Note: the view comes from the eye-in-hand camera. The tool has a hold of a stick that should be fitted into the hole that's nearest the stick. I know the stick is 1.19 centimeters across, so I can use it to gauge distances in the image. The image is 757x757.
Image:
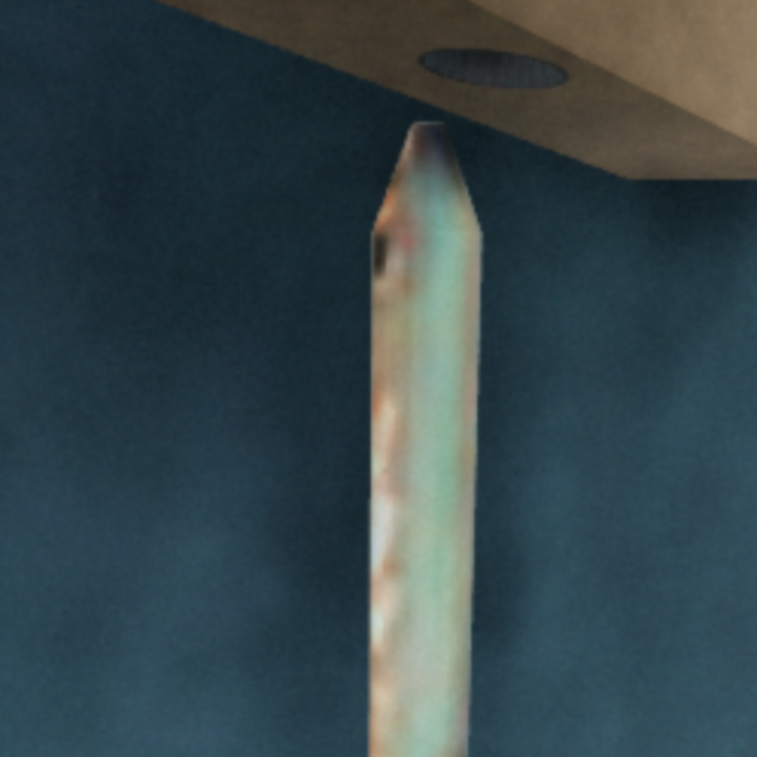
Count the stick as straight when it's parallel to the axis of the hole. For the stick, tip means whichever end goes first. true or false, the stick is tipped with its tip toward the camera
true
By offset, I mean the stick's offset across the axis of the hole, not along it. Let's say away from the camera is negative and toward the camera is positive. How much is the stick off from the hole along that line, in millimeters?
-9.7 mm
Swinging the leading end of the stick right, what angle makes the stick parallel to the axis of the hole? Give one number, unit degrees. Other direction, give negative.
6
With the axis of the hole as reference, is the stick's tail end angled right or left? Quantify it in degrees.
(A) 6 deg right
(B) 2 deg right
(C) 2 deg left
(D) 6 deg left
A
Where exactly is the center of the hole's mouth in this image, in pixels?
[493, 69]
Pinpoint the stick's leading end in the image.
[428, 123]
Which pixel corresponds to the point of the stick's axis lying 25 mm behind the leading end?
[424, 361]
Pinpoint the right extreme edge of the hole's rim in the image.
[562, 78]
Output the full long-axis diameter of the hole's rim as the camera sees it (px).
139 px
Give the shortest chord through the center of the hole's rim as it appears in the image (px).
33 px
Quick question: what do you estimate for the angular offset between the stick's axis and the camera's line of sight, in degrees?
83 deg
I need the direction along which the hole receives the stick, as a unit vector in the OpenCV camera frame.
[0.12, -0.97, -0.19]
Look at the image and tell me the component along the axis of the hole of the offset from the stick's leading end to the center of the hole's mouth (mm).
3.9 mm
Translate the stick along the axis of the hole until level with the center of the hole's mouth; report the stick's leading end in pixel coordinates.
[433, 84]
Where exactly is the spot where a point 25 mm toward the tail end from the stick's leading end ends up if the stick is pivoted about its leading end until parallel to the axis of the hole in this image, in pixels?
[401, 360]
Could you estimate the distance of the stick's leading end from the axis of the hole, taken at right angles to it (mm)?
11.4 mm
